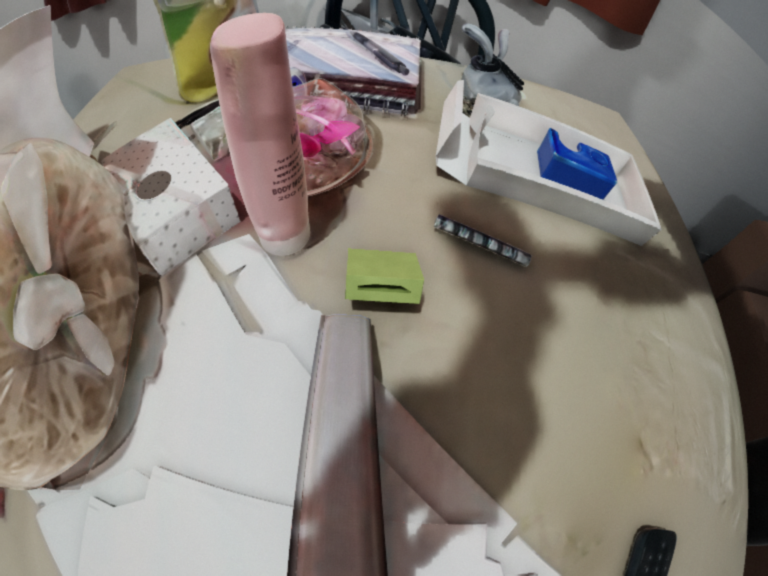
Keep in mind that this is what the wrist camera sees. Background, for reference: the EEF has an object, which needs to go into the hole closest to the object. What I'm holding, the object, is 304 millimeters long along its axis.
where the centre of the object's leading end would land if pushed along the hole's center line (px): [345, 313]
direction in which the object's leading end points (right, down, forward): [-0.06, -0.46, 0.88]

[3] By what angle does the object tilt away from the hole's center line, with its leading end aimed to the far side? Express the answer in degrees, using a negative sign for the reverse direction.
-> 3.1

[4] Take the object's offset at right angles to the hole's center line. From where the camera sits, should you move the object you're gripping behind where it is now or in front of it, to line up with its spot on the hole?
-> In front

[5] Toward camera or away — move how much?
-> 17.7 mm toward the camera.
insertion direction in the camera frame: [-0.06, -0.51, 0.86]
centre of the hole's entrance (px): [384, 288]
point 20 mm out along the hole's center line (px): [386, 306]
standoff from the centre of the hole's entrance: 3.6 mm
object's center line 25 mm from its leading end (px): [344, 340]
